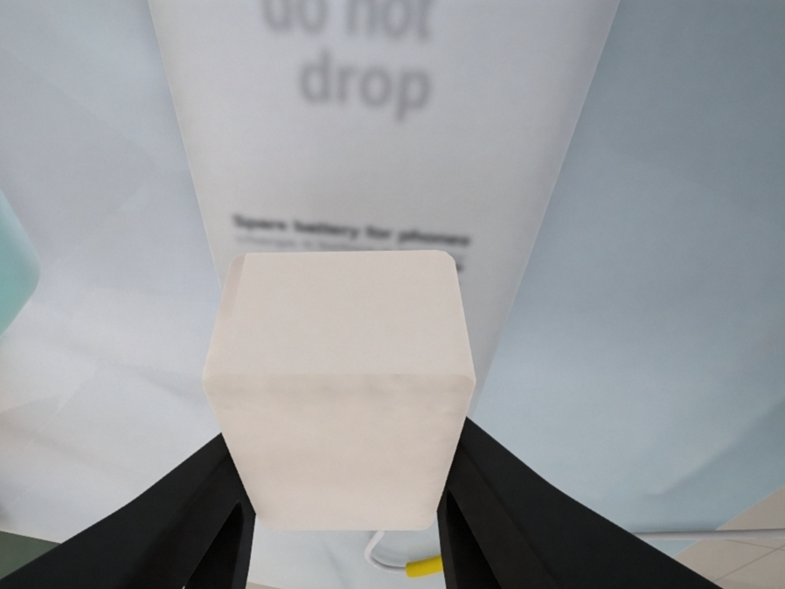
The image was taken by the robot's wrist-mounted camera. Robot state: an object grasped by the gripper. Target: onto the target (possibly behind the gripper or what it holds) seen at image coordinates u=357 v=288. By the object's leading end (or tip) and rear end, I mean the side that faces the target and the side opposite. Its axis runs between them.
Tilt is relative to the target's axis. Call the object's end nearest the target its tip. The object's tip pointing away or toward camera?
toward
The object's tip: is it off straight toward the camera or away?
Toward, by 2°.
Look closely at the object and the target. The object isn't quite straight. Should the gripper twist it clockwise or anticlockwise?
clockwise
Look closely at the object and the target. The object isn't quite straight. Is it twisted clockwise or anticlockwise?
anticlockwise
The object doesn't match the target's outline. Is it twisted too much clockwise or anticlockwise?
anticlockwise
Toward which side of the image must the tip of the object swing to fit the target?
Right
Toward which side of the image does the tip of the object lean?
Left
